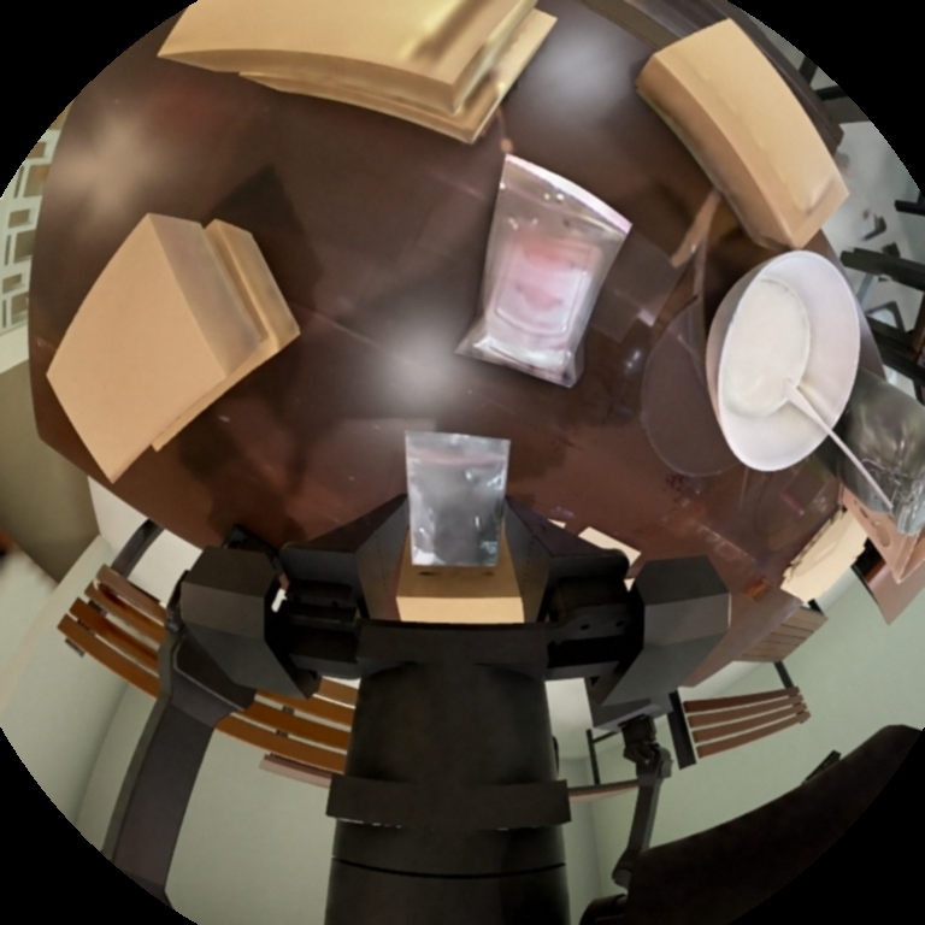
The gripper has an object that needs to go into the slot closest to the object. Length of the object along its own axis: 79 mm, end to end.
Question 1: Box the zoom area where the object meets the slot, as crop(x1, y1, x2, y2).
crop(280, 430, 560, 710)
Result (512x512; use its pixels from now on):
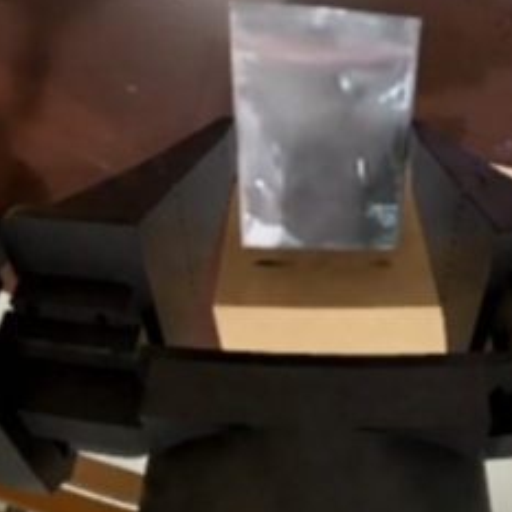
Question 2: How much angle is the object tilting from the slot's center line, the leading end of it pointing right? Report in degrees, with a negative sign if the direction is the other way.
-1
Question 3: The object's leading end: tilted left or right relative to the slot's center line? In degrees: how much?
Left, 1 degree
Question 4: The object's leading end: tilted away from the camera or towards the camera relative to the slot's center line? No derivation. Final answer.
Towards
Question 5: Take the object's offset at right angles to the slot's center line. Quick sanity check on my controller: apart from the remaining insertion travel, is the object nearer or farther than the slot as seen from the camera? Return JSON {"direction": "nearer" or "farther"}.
{"direction": "nearer"}
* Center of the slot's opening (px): (321, 264)
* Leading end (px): (319, 249)
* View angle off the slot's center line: 41 degrees
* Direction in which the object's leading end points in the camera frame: [-0.01, 0.92, 0.40]
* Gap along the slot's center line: 26.0 mm
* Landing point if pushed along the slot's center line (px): (321, 300)
